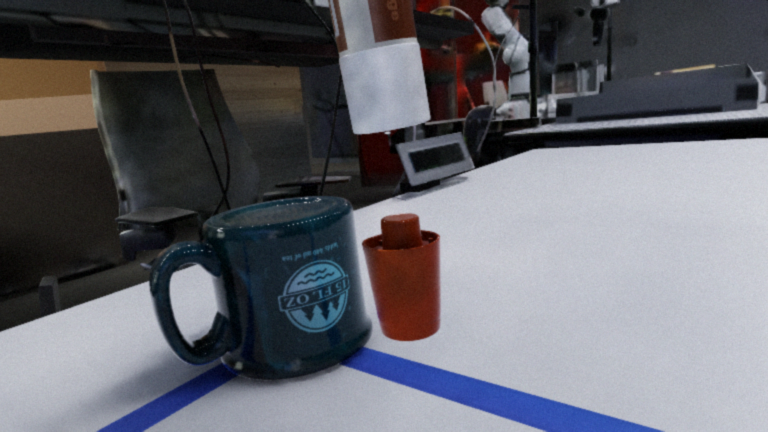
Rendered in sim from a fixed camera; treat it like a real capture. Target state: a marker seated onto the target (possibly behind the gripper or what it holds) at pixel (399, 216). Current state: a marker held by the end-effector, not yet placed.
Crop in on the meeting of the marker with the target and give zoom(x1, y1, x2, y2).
zoom(170, 0, 480, 310)
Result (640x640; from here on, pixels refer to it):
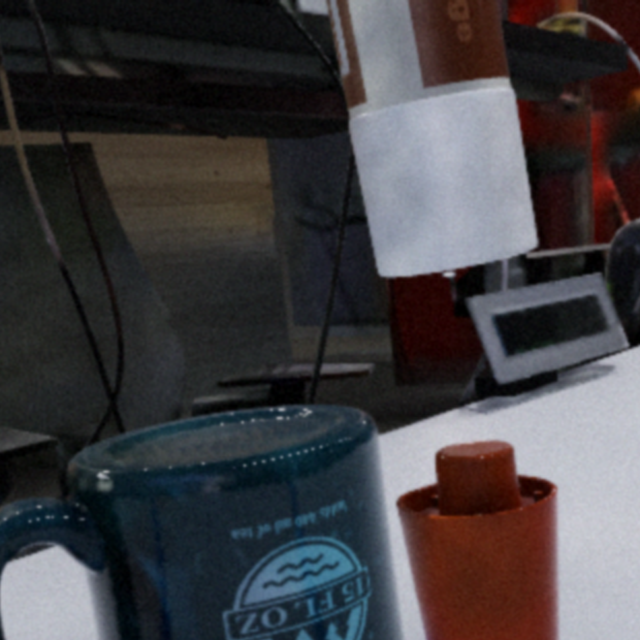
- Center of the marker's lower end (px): (458, 261)
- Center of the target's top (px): (473, 447)
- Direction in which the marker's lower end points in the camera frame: [0.18, 0.95, 0.26]
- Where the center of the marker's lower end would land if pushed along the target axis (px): (477, 447)
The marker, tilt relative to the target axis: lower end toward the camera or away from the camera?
Away
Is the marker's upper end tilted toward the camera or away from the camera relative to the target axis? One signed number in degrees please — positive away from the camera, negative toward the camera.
-3.5
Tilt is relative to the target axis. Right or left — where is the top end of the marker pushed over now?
It is pushed over to the left.
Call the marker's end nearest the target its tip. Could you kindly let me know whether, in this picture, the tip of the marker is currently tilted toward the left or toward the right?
The tip is tilted toward the right.
